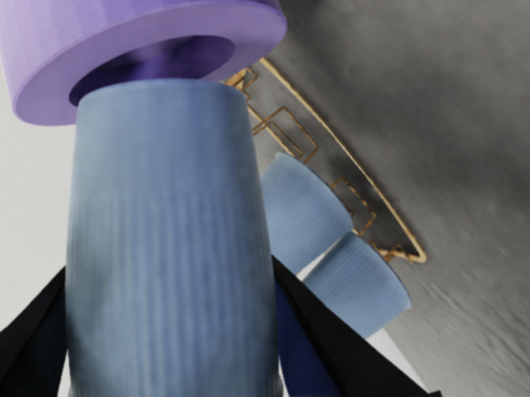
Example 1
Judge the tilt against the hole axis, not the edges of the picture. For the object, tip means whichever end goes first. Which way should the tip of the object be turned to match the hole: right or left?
Left
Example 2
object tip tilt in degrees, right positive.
15.9
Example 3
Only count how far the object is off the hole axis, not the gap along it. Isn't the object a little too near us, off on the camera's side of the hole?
Yes
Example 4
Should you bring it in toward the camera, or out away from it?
Out away from it
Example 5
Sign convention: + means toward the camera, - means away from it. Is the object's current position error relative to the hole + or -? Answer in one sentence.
The error is +.
